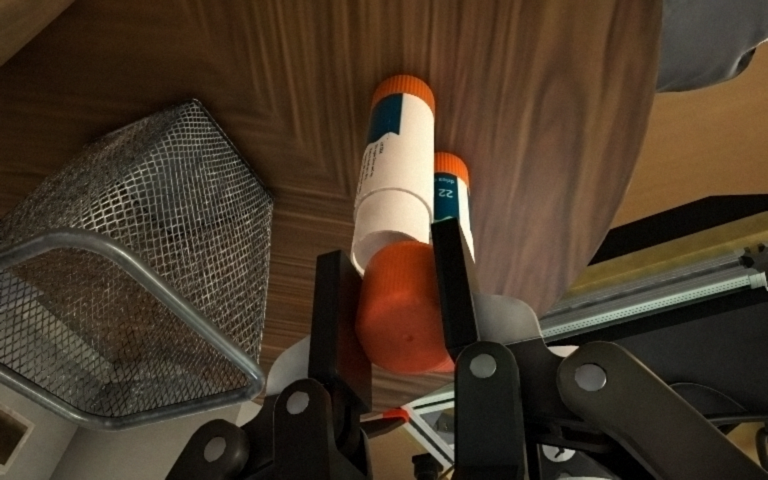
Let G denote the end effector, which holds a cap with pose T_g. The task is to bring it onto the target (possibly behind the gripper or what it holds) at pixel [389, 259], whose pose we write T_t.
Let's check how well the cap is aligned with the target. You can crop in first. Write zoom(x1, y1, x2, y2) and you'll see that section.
zoom(300, 150, 540, 390)
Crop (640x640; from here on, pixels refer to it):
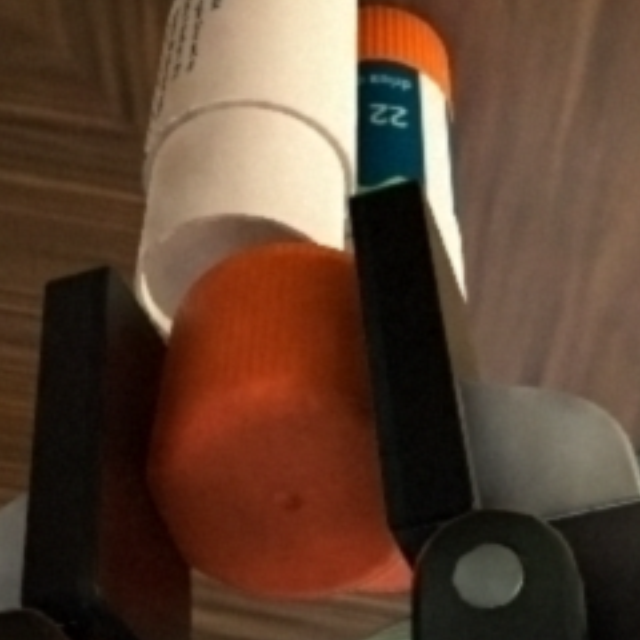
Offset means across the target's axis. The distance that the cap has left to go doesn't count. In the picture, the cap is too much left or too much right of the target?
Too much right
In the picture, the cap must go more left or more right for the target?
More left
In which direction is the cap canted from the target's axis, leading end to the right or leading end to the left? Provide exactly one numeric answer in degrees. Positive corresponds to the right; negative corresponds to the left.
1
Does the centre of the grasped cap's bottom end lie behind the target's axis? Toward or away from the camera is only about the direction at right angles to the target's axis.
No
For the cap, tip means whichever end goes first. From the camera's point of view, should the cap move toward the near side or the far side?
Toward the far side.
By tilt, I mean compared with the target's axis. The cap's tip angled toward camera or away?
away
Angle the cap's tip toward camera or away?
toward
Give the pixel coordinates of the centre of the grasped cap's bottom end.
x=296, y=350
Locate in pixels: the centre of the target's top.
x=238, y=292
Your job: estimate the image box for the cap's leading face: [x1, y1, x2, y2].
[170, 241, 425, 448]
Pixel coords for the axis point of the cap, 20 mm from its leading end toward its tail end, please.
x=289, y=471
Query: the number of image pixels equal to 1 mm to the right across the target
8.7
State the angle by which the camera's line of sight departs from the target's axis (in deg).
45°
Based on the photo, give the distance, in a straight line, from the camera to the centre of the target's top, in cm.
16.1 cm
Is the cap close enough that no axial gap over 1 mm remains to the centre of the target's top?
No
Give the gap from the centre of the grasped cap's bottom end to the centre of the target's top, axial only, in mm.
10.2 mm
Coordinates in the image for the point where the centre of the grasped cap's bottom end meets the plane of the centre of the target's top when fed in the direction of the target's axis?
x=299, y=284
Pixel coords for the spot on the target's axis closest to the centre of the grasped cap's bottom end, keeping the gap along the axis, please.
x=232, y=358
